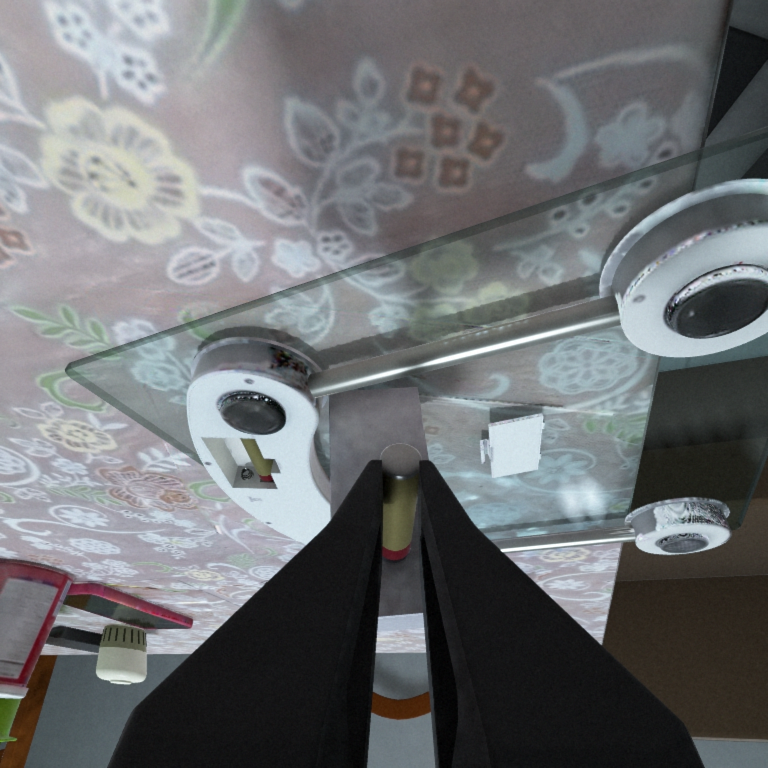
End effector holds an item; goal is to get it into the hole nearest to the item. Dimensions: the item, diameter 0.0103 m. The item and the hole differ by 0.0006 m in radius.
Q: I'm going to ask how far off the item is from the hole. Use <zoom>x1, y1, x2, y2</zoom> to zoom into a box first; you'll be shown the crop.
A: <zoom>310, 470, 440, 600</zoom>
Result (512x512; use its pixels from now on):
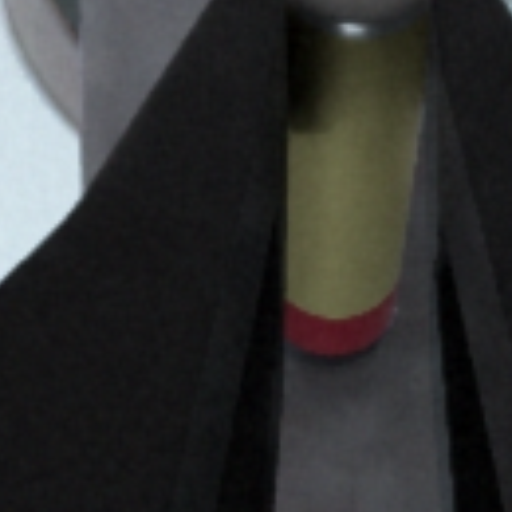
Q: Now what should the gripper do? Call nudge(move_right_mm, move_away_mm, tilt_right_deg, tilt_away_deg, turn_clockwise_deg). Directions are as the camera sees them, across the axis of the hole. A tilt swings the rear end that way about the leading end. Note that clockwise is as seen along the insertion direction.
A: nudge(-0.4, 2.3, 0, -9, 0)
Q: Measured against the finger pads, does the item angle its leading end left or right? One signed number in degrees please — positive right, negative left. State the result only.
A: -3
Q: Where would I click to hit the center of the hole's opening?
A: (326, 294)
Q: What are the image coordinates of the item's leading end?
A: (329, 303)
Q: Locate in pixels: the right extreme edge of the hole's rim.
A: (397, 301)
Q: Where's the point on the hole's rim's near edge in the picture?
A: (319, 367)
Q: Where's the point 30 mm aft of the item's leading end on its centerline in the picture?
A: (347, 86)
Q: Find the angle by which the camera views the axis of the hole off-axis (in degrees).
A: 19 degrees
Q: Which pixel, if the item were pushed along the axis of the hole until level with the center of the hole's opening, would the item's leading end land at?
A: (328, 322)
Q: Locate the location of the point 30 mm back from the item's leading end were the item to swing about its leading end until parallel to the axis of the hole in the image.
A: (343, 148)
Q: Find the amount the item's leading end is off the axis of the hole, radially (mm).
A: 2 mm
